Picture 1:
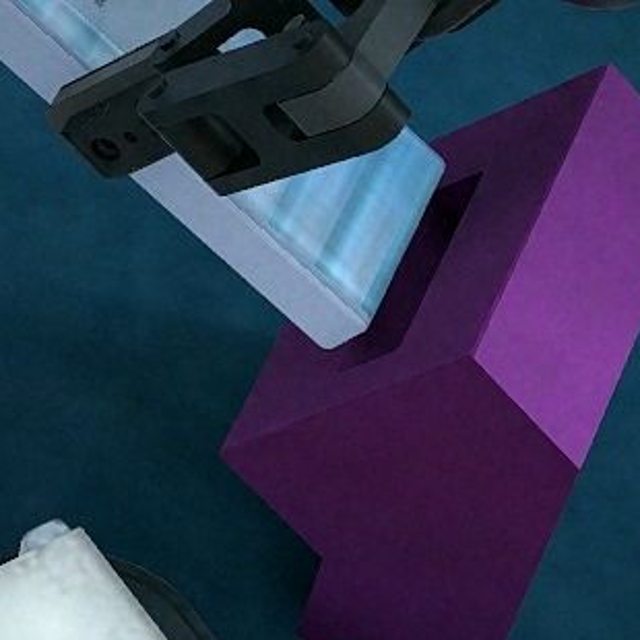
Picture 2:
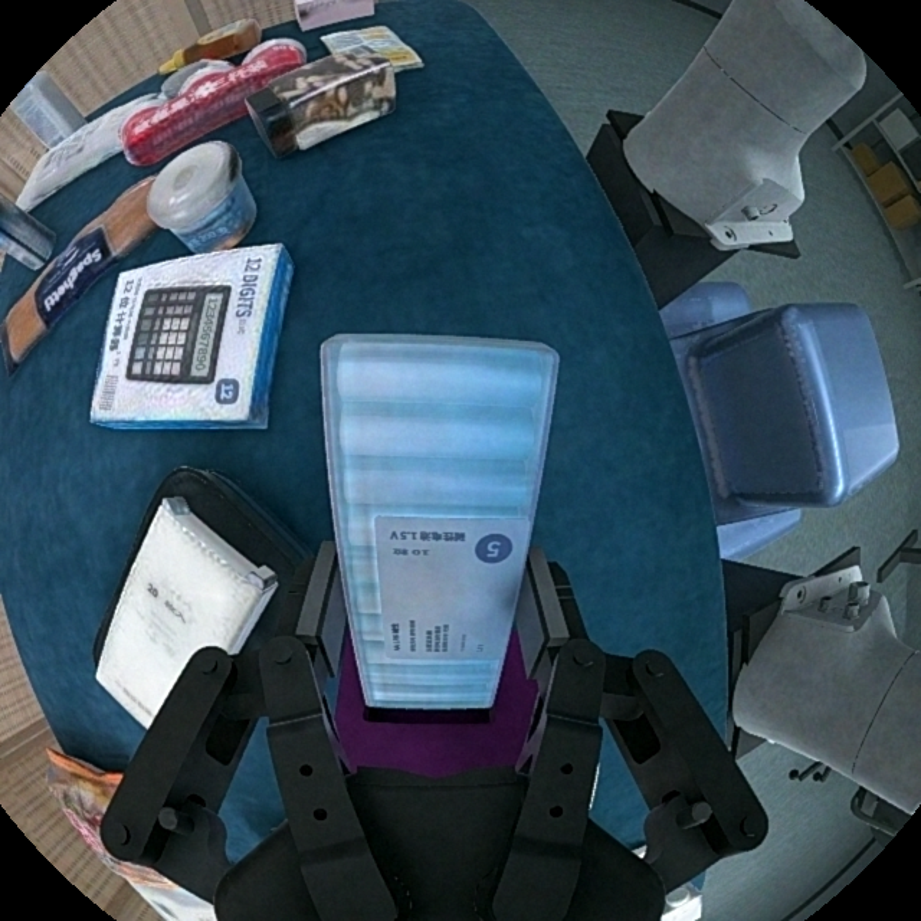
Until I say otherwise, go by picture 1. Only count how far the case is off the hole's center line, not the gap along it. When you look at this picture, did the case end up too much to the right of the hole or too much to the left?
left
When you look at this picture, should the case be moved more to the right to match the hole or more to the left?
right
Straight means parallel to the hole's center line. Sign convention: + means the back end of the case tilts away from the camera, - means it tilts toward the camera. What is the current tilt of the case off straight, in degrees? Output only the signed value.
+3.2
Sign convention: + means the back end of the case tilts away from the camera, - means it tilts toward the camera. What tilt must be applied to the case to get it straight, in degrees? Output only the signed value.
-3.2
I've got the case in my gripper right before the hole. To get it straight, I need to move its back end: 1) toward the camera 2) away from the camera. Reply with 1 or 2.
1
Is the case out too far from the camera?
Yes
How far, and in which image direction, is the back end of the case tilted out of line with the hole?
3.3° to the left
